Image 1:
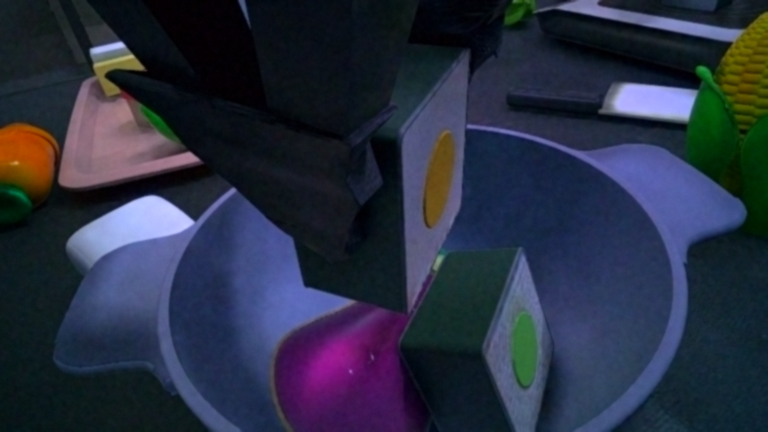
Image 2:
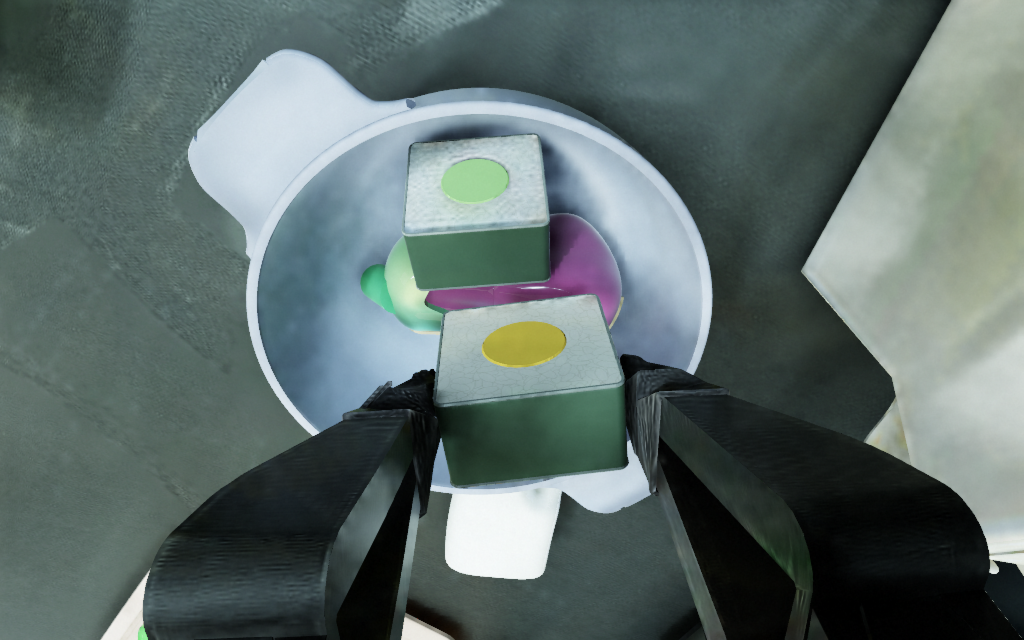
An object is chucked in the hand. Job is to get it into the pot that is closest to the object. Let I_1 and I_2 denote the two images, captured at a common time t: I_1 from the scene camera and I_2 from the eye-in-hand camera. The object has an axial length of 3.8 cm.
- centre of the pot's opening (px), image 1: (407, 234)
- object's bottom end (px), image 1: (390, 244)
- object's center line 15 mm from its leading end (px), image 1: (387, 188)
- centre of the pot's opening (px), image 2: (483, 333)
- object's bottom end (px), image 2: (524, 339)
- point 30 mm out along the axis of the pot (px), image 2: (483, 410)
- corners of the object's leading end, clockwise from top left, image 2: (442, 310), (597, 291), (601, 367), (457, 384)
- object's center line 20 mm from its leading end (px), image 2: (529, 386)
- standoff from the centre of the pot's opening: 5.1 mm
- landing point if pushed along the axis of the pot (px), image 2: (523, 328)
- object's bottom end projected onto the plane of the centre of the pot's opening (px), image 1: (393, 262)
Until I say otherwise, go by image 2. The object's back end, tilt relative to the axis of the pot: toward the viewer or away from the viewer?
toward
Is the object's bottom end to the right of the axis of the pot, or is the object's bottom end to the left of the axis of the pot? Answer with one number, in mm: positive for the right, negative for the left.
10.2
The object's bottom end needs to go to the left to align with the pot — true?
yes
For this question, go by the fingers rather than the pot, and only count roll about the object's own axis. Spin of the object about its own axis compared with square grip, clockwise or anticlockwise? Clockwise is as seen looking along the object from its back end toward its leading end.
anticlockwise
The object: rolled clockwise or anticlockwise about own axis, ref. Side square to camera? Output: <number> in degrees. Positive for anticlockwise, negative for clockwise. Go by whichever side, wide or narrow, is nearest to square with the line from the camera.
1
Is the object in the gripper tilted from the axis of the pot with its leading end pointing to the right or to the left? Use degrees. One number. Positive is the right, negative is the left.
0
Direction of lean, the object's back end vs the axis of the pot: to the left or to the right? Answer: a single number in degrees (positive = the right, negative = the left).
0
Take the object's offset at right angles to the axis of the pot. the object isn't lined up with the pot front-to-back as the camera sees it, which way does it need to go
back, away from the camera
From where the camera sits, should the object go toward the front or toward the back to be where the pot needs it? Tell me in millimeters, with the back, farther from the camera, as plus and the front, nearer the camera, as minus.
+1.1 mm
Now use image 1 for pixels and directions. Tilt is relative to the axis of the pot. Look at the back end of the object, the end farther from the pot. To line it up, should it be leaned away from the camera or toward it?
Away
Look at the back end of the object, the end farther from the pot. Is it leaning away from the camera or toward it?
Toward it
